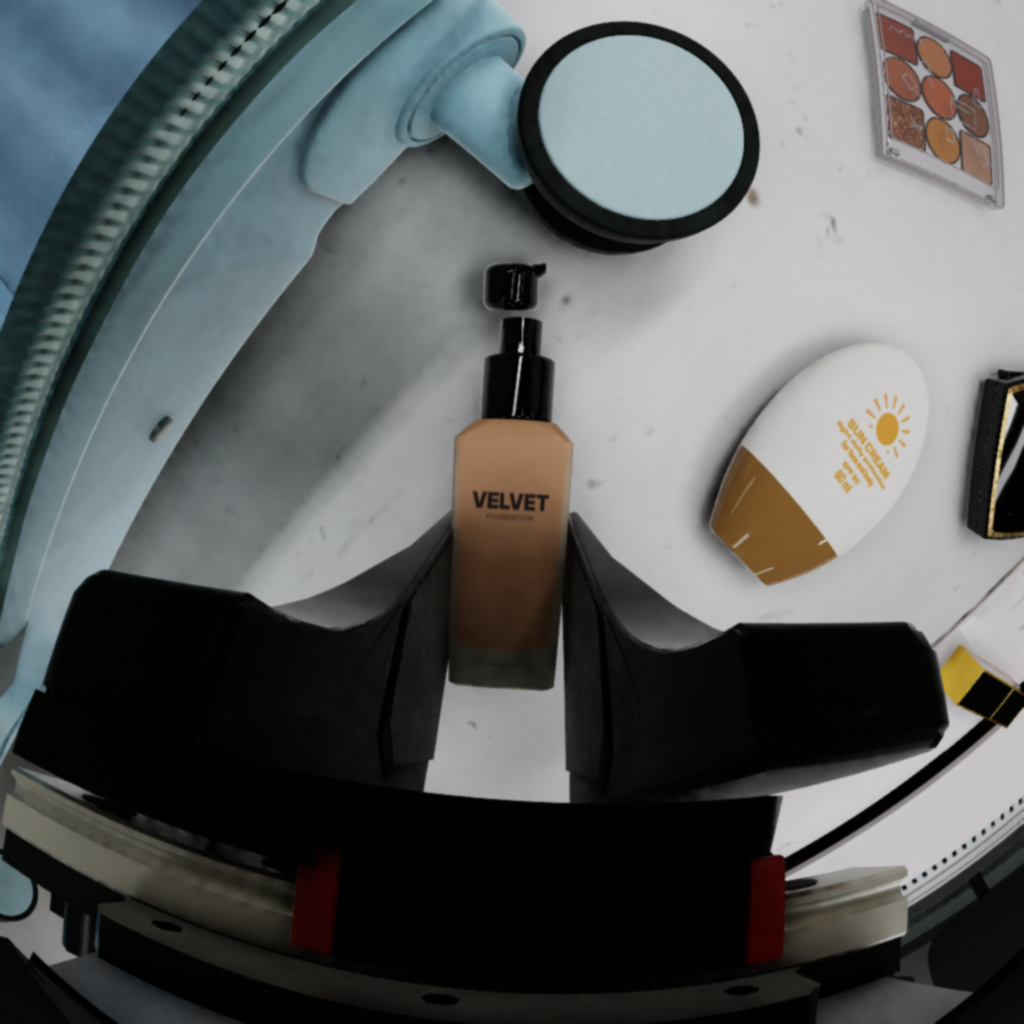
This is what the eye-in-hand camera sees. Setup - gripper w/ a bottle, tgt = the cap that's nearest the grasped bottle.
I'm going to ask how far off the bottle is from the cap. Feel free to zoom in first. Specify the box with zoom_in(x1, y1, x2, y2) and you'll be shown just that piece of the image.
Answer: zoom_in(440, 300, 640, 500)
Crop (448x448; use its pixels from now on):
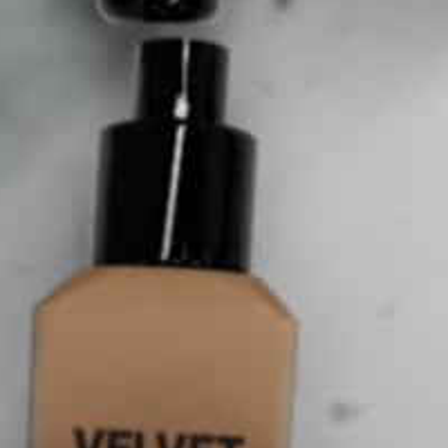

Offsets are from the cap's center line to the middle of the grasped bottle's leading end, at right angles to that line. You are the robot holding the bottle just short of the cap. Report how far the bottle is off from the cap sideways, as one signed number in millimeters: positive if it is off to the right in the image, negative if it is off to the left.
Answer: +3.1 mm

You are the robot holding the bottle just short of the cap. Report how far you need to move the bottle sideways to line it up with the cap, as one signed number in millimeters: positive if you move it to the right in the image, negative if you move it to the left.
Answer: -3.1 mm

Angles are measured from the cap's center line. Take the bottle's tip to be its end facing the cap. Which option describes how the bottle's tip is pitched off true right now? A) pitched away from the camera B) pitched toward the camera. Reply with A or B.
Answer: A

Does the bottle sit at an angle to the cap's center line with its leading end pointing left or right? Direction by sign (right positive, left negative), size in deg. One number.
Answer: 1.6

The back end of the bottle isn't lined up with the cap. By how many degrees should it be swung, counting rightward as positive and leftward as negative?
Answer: +1.6°

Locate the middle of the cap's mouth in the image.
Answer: (158, 22)

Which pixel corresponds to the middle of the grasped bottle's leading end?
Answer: (183, 50)

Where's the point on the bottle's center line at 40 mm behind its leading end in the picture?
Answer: (165, 385)

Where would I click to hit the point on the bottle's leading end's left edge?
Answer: (135, 48)

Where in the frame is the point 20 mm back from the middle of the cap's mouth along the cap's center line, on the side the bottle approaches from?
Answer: (154, 181)

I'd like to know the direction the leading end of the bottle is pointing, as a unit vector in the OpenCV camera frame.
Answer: [0.05, -0.99, -0.10]

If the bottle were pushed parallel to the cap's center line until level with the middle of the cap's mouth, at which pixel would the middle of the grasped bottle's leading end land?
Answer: (184, 23)
